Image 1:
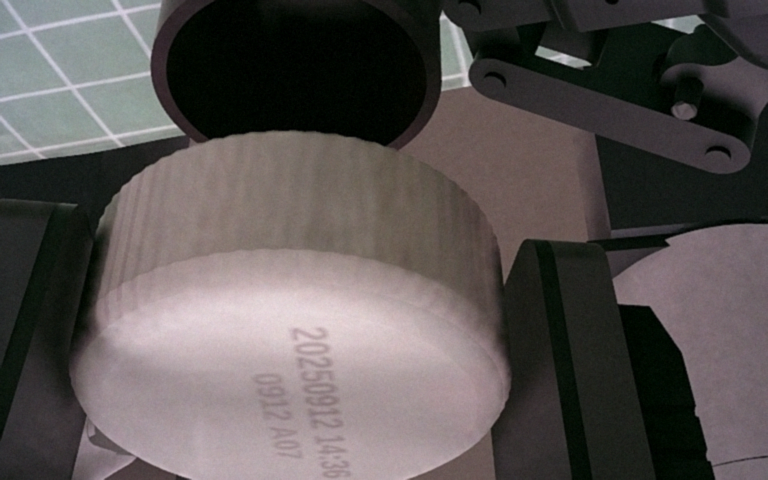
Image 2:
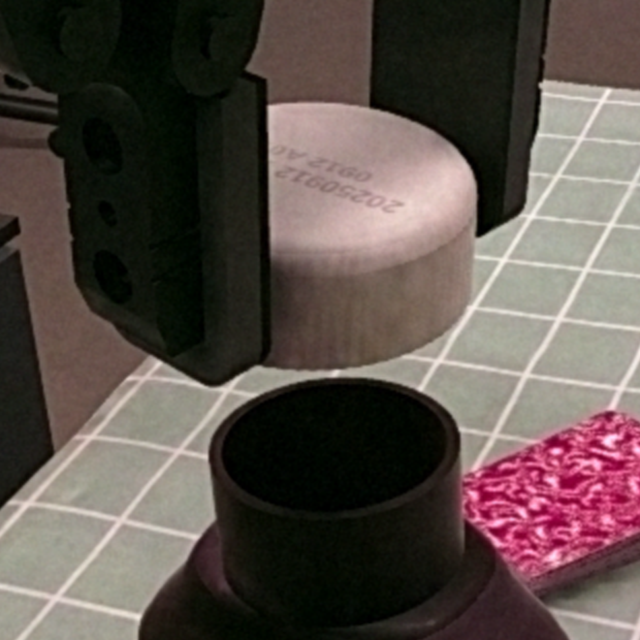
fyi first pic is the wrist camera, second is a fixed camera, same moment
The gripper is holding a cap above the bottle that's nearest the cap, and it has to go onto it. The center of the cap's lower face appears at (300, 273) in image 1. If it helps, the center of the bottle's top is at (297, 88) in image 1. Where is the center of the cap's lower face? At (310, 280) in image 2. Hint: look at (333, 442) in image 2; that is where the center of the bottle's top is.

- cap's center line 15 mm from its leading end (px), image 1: (293, 401)
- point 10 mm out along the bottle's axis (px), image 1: (292, 152)
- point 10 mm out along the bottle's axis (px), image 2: (328, 380)
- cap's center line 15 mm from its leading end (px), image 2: (310, 177)
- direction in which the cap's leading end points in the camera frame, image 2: [0.02, 0.83, 0.56]
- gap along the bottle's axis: 26 mm
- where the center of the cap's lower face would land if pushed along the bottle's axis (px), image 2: (322, 447)
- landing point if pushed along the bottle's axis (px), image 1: (312, 91)
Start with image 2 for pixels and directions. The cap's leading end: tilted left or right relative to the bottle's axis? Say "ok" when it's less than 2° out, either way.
left
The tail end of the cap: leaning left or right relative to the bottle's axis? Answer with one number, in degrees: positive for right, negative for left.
4
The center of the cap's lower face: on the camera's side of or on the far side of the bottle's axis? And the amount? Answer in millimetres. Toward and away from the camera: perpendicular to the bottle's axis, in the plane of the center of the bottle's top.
camera's side, 1 mm
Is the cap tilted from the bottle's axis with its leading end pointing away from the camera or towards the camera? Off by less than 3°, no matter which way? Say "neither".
away
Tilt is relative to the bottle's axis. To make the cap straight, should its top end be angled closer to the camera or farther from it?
It should be angled farther from the camera.
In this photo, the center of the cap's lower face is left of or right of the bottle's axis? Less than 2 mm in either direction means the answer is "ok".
ok
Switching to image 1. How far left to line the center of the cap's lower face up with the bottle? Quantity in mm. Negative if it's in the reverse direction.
2
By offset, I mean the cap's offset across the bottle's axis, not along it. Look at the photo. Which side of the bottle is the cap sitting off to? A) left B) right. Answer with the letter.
B
